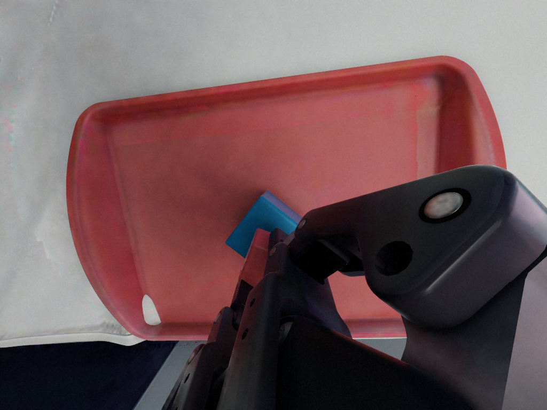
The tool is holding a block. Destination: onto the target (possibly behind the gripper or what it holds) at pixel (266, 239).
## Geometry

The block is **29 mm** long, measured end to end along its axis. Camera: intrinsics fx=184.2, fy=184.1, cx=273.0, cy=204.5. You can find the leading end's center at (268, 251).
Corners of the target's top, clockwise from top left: (260, 195), (311, 235), (272, 280), (223, 243)
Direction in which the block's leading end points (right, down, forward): [-0.01, -0.19, 0.98]
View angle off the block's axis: 25°
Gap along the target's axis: 9.6 mm
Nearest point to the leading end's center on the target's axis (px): (265, 244)
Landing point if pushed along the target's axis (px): (270, 246)

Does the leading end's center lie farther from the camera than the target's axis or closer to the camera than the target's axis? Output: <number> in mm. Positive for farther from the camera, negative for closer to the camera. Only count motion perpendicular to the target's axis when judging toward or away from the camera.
4.5

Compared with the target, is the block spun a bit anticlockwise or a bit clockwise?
anticlockwise

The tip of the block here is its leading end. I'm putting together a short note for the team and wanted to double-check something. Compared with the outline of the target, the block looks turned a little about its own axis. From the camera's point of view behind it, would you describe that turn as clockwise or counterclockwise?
Counterclockwise
